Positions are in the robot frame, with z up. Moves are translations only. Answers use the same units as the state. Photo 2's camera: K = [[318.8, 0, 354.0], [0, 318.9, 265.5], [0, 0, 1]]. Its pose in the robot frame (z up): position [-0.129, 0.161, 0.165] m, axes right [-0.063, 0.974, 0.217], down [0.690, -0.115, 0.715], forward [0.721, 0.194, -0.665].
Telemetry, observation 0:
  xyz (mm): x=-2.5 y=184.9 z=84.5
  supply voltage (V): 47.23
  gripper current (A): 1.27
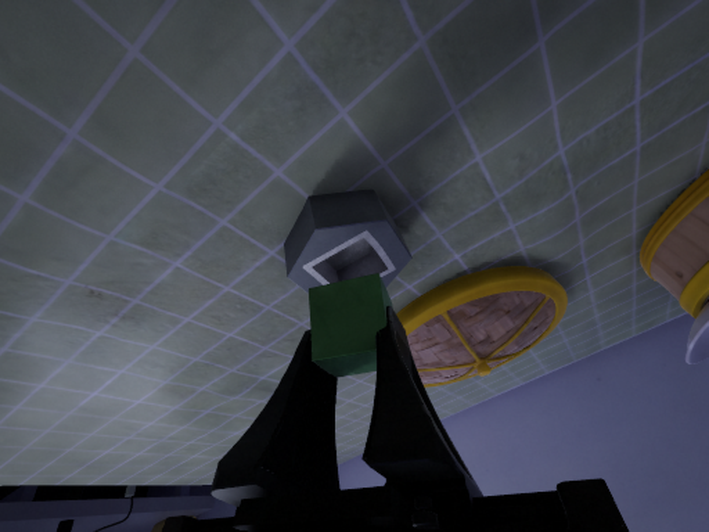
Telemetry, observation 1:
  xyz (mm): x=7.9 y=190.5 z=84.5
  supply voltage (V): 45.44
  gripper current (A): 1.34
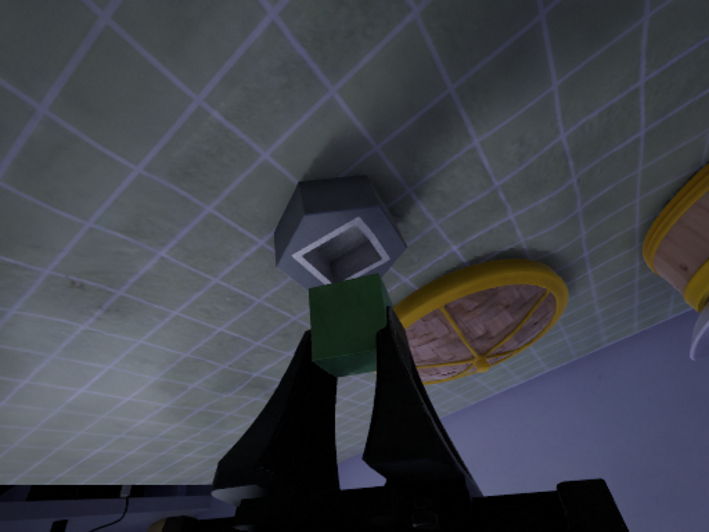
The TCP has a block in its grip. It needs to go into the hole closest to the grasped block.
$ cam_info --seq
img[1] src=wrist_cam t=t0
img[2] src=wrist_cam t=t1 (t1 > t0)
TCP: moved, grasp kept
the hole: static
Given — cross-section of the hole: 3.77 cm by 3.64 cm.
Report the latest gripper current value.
1.34 A
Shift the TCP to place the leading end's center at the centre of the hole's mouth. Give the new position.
x=16.4 y=193.3 z=48.7
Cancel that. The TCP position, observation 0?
x=-2.5 y=184.9 z=84.5
